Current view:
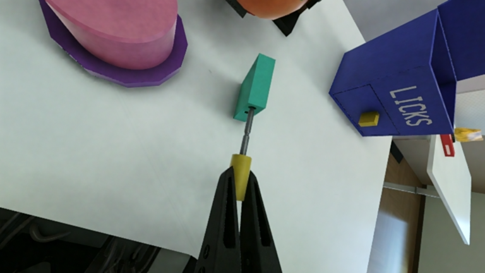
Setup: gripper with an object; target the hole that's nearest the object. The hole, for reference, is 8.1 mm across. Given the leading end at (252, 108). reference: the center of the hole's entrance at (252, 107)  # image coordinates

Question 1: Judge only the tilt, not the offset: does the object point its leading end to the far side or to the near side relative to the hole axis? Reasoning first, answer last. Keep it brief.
If it were straight, the object would be seen about 70° from end-on
It's seen about 63° from end-on
Its back end leans 70 - 63 = 7° to the near side, so its leading end points to the far side
So: Far side
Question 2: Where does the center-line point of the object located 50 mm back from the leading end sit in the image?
(241, 159)
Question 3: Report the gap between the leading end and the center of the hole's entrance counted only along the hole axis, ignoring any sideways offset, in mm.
1.0 mm
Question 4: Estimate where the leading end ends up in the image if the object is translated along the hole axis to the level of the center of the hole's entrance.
(252, 107)
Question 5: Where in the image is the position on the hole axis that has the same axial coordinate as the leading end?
(252, 108)
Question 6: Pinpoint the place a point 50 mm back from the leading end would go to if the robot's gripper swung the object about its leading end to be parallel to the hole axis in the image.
(240, 159)
